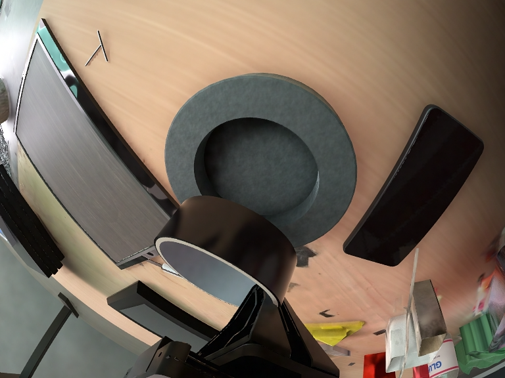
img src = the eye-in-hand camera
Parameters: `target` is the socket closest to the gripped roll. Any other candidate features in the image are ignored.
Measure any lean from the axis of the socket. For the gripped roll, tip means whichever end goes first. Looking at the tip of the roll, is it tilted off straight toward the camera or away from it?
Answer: Toward

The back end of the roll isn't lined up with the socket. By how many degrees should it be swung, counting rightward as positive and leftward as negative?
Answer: +7°

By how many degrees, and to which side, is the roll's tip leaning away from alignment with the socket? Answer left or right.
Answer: 7 degrees, right

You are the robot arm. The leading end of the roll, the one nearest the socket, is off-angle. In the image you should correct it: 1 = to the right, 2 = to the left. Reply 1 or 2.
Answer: 2

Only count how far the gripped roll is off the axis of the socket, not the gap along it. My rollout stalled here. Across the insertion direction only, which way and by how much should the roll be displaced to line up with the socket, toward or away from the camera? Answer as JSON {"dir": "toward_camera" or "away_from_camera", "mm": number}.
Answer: {"dir": "toward_camera", "mm": 33}

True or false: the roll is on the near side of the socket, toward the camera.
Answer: False
